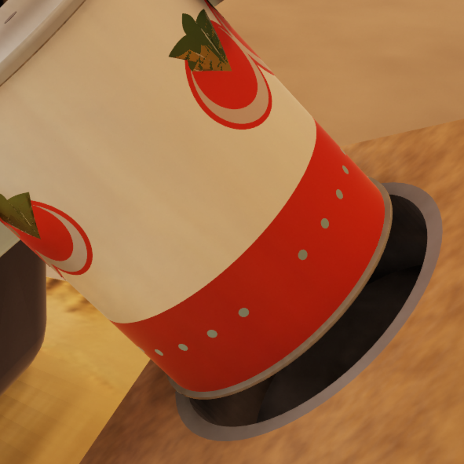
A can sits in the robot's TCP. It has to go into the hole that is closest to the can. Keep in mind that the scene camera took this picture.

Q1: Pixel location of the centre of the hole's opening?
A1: (300, 304)

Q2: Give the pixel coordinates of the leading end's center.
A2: (274, 283)

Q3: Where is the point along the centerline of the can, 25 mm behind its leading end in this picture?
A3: (169, 178)

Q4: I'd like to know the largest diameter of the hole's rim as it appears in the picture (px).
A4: 300 px

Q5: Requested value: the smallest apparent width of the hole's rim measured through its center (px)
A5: 143 px

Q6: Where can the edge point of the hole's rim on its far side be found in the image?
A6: (256, 259)

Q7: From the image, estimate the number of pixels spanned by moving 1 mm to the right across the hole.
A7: 6.3

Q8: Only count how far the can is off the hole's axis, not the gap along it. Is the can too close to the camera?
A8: No.

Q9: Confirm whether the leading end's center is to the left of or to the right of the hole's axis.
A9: Left

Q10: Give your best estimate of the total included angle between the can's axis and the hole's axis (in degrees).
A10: 1°
